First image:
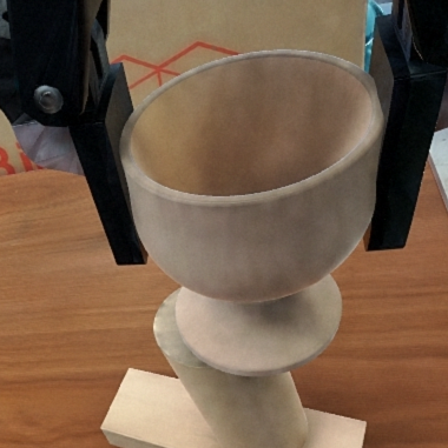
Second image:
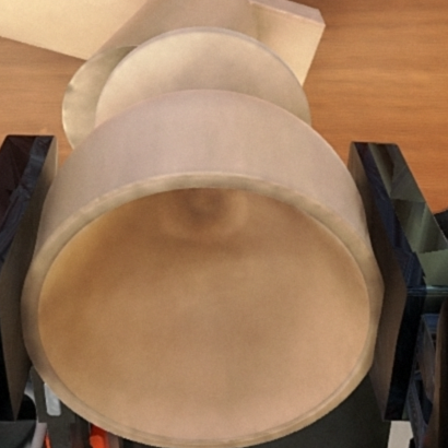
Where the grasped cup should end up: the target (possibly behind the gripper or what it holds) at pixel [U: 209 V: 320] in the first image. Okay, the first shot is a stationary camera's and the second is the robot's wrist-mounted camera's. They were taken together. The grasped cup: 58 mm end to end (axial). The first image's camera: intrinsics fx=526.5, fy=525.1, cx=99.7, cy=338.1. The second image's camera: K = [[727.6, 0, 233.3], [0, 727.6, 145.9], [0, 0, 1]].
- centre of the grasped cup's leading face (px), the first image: (255, 312)
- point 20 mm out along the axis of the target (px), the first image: (199, 269)
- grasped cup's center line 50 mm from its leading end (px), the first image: (245, 152)
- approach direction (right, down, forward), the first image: [0.28, 0.59, 0.75]
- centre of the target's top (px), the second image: (141, 121)
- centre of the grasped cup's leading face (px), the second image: (203, 124)
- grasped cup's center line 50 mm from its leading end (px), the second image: (206, 291)
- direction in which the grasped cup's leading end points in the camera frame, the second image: [-0.04, -0.48, 0.88]
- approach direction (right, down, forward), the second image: [-0.02, -0.46, 0.89]
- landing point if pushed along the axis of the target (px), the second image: (203, 120)
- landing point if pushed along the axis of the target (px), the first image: (255, 316)
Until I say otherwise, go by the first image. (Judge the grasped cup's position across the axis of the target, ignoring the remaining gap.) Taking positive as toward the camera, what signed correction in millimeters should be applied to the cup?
-1 mm
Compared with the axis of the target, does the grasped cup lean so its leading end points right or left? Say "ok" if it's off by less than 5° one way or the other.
ok
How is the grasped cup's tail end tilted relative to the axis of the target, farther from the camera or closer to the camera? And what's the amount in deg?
closer, 1°
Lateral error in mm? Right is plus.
12 mm
